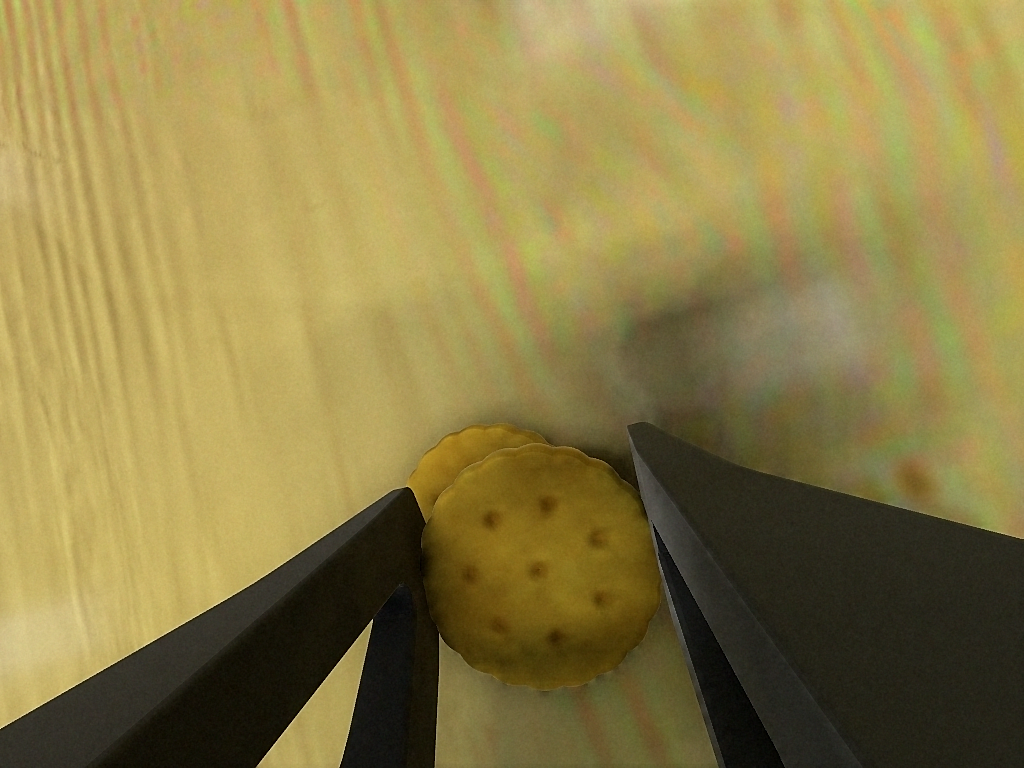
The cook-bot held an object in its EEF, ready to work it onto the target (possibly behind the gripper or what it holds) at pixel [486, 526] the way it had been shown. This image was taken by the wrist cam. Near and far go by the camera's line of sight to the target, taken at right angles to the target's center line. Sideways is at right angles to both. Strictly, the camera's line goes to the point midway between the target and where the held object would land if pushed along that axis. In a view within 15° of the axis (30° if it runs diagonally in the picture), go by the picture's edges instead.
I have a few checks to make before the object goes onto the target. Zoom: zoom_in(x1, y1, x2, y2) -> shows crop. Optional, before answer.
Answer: zoom_in(330, 138, 960, 768)
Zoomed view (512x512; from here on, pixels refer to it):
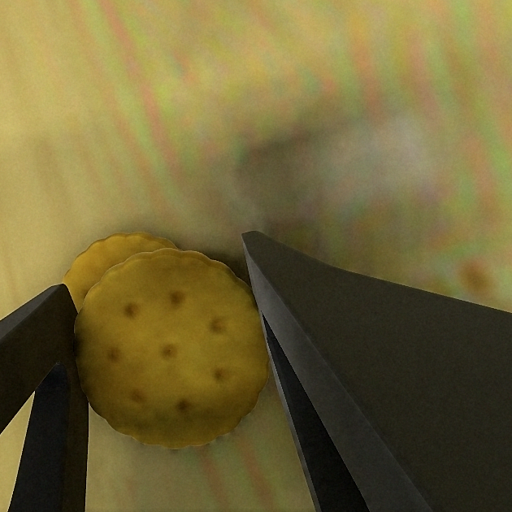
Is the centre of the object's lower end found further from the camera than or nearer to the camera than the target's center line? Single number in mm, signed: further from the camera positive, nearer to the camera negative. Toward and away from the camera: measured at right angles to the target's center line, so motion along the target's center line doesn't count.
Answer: -9.4
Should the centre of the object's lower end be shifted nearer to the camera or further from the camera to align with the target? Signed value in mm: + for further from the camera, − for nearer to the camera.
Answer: 9.4
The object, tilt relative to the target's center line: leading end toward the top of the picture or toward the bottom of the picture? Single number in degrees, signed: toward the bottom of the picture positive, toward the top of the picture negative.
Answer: -11
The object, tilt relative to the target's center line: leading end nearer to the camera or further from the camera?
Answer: further
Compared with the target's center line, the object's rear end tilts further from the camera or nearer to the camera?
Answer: nearer
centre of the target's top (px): (127, 315)
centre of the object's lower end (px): (171, 342)
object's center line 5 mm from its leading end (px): (170, 350)
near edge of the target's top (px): (196, 275)
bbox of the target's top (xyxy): [55, 233, 207, 398]
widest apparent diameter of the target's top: 166 px
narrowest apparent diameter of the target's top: 152 px
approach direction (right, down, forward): [0.34, 0.04, 0.94]
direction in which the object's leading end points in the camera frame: [0.09, -0.03, 1.00]
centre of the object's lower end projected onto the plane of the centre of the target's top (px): (185, 331)
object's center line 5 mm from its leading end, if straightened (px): (162, 348)
